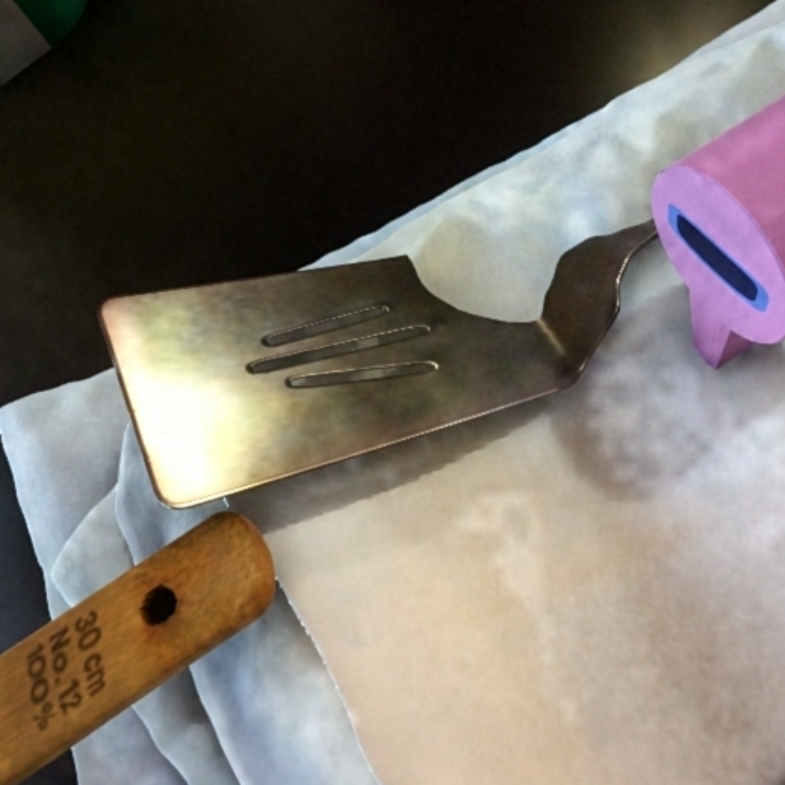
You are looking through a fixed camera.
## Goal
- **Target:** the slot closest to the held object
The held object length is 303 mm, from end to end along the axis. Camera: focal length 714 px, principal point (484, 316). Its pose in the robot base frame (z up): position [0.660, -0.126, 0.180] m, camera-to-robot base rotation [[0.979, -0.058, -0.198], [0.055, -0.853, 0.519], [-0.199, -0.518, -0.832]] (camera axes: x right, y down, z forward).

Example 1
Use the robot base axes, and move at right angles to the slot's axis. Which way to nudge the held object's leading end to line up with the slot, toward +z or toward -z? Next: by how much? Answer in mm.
9.2 mm +z

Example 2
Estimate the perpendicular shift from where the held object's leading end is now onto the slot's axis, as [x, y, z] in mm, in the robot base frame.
[2.8, -4.2, 9.2]

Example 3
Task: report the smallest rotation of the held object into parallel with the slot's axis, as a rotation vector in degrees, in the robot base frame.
[-1, 2, 0]

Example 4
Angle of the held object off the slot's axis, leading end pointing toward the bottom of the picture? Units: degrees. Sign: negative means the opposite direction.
-1

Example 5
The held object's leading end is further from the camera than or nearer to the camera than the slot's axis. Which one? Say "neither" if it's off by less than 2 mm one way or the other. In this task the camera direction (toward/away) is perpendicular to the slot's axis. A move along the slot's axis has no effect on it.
Further

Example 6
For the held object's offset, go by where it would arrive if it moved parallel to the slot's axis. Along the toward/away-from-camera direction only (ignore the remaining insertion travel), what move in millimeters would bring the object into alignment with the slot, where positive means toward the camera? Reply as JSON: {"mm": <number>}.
{"mm": 10.4}

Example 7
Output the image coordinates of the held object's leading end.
(262, 547)

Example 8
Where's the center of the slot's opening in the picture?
(714, 258)

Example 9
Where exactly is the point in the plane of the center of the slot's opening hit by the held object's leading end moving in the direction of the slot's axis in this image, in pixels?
(695, 268)

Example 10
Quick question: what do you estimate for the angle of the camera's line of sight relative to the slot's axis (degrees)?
65

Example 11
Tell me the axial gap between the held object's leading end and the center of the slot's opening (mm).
102.6
